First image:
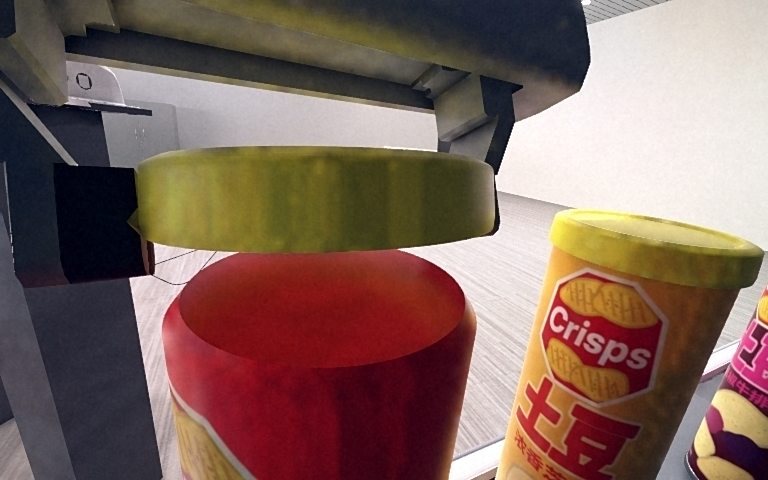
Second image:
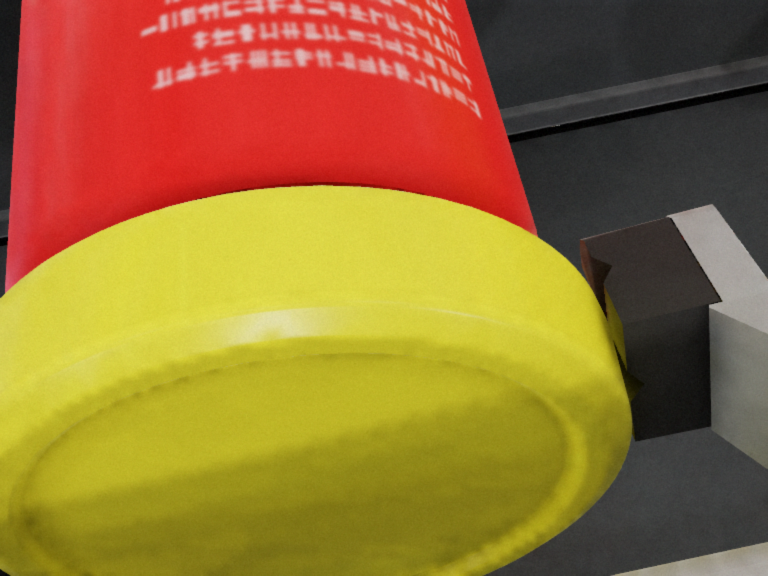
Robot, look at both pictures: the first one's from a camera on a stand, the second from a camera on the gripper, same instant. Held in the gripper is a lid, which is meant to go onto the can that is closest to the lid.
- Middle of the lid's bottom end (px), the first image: [332, 222]
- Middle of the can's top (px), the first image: [332, 279]
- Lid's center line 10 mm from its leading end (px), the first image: [331, 179]
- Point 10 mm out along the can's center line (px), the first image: [334, 238]
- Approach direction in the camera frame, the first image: [-0.08, 0.95, 0.29]
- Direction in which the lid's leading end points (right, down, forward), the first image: [0.00, 0.99, 0.16]
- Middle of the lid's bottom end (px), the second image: [300, 408]
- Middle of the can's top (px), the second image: [288, 330]
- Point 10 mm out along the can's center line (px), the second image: [298, 402]
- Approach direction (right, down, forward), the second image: [-0.17, -0.85, 0.50]
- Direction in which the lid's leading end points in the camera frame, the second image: [-0.14, -0.77, 0.62]
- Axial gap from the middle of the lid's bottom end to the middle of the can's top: 12.7 mm
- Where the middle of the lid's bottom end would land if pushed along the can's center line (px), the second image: [287, 314]
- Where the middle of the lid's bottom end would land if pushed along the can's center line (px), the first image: [330, 272]
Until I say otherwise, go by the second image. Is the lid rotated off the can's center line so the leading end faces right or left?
Right
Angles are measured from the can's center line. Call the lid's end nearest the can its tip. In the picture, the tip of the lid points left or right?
right
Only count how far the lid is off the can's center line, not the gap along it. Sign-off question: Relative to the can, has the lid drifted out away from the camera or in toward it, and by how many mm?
In toward the camera, 4.4 mm
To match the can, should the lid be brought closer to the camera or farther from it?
Farther
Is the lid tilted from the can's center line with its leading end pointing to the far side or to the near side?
Far side
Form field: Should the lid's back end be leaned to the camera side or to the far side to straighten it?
The back end should be leaned 9° to the far side.
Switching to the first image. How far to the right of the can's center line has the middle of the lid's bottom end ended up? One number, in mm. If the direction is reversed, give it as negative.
-0.5
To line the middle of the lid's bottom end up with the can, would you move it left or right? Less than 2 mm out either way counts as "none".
none
